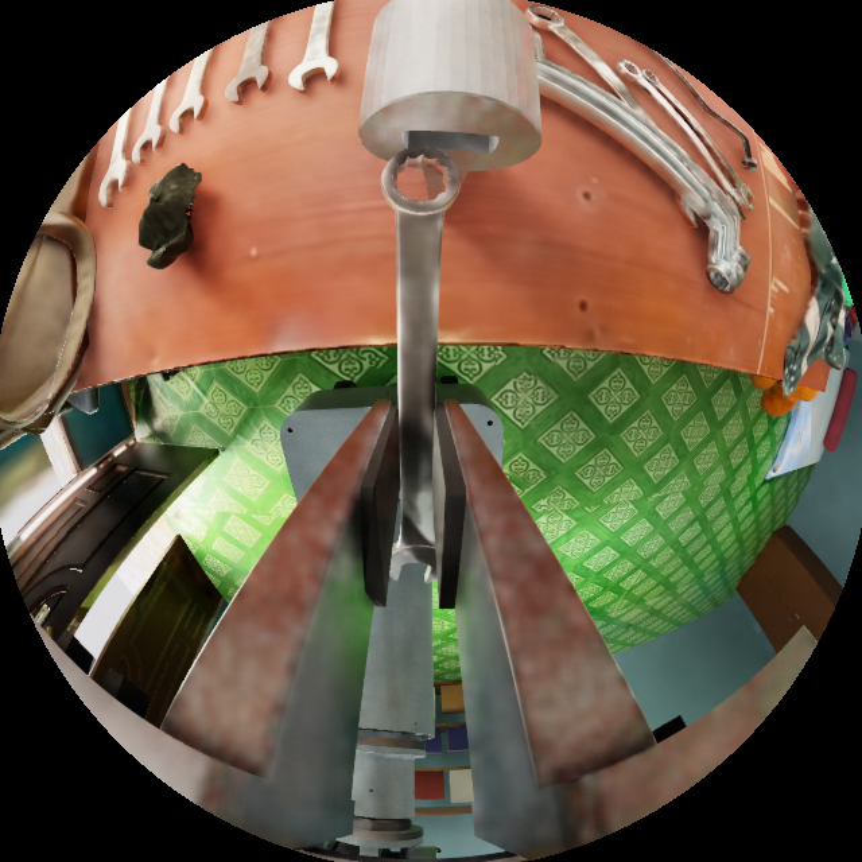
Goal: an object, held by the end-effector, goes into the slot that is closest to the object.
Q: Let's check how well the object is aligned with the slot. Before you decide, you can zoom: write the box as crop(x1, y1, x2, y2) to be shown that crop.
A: crop(280, 90, 600, 410)
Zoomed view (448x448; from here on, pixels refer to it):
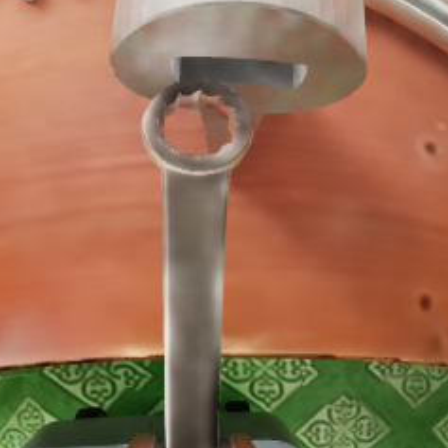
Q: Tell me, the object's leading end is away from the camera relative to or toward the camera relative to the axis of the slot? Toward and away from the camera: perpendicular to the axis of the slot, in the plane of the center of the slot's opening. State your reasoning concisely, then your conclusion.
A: Leading end at (198, 84), slot at (238, 71)
Gap along the axis ≈ 2.1 mm
Pushed straight in, it lands at (199, 75)
Its miss has a component of 5.5 px away from the camera
Scale that way ≈ 2.3 px/mm
Offset = 5.5 / 2.3 = 2.4 mm
Answer: Away
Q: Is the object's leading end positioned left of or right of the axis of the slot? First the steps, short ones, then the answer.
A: Leading end at (198, 84), slot at (238, 71)
Gap along the axis ≈ 2.1 mm
Pushed straight in, it lands at (199, 75)
Its miss has a component of 39.0 px left
Scale that way ≈ 5.59 px/mm
Offset = 39.0 / 5.59 = 7.0 mm
Answer: Left
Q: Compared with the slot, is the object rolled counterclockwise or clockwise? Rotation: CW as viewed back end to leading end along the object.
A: Clockwise
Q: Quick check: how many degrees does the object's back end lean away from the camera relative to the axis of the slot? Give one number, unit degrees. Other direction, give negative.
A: +1
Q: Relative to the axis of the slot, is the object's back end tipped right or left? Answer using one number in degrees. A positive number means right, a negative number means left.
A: 0
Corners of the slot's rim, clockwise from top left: (168, 56), (310, 65), (298, 89), (173, 82)
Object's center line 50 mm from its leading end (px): (192, 335)
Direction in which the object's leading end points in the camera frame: [0.02, -0.90, -0.44]
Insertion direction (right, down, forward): [0.03, -0.90, -0.43]
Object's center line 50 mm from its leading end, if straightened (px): (190, 336)
